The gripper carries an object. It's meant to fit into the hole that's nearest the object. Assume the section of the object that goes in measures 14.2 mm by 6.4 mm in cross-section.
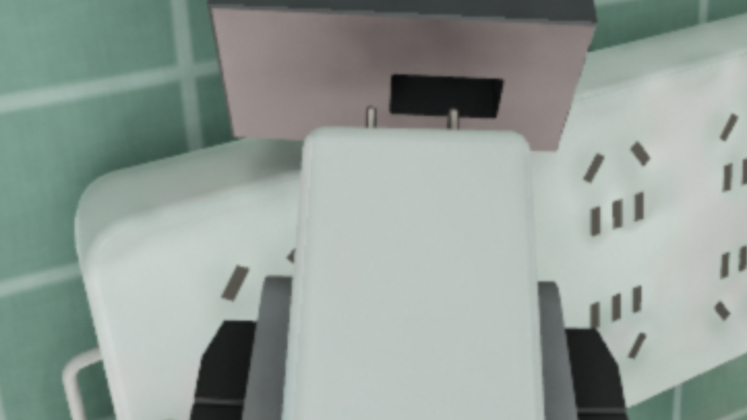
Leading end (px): (412, 114)
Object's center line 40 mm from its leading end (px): (408, 387)
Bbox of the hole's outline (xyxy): [389, 73, 504, 118]
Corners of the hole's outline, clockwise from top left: (391, 73), (504, 79), (496, 118), (389, 113)
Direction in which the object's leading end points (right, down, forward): [0.02, -0.90, 0.44]
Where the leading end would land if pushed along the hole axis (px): (412, 77)
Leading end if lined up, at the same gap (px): (445, 133)
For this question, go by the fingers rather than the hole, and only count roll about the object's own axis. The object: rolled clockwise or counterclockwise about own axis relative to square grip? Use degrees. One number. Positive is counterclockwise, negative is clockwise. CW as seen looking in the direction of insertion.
0
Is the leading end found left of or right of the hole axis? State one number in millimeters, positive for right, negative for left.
-5.3
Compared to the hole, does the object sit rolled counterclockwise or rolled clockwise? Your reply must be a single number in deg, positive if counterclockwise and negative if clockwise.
1
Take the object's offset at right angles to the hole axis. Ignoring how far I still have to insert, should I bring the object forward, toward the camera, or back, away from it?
I should bring it back.
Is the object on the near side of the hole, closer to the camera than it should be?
Yes
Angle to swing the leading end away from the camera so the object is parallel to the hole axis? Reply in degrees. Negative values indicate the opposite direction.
15
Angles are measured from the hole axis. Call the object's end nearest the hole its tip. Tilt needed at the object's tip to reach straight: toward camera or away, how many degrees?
Away, 15°
